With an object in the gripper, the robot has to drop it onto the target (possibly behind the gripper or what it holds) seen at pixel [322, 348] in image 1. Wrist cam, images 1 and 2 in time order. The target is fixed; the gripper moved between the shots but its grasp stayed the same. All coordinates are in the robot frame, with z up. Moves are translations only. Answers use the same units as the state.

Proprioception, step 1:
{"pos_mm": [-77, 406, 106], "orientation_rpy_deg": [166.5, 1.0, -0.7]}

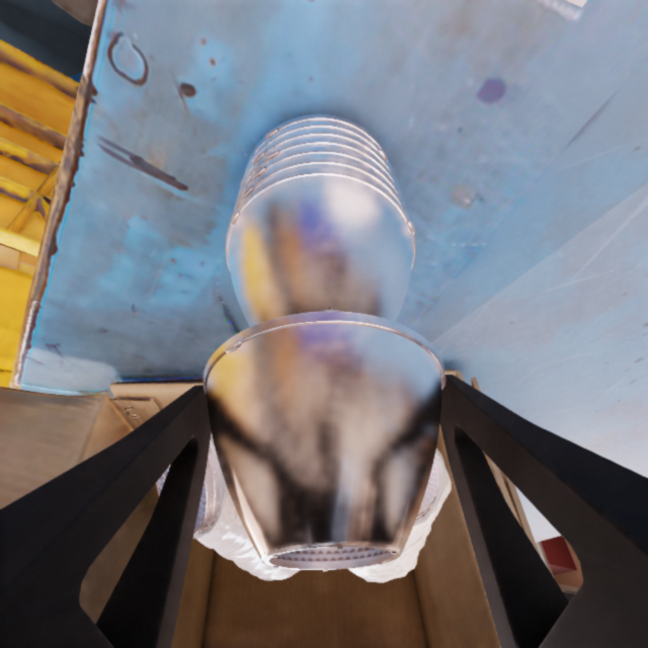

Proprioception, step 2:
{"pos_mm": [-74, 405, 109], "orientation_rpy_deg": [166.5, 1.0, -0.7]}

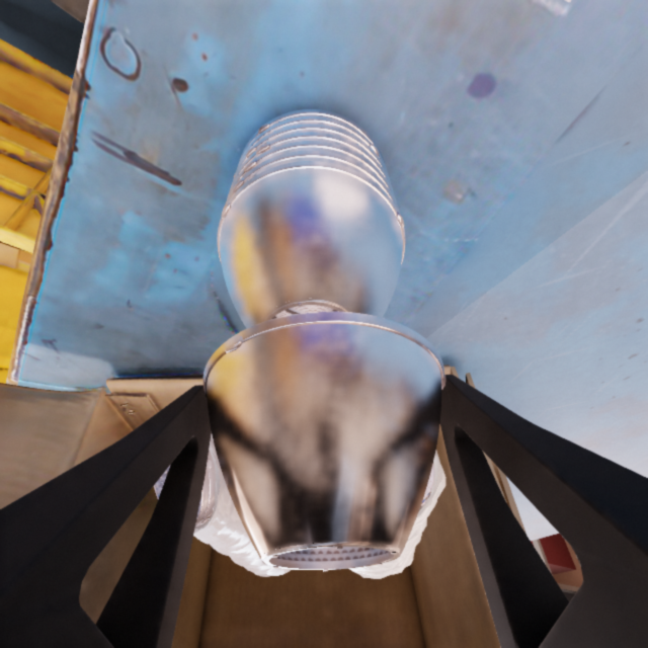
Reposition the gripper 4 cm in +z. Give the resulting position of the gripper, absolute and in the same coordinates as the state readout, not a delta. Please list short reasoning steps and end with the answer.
Now at [-74, 405, 109]
Move by [0, 0, 40]
x: -74 + 0 = -74
y: 405 + 0 = 405
z: 109 + 40 = 149
Answer: [-74, 405, 149]
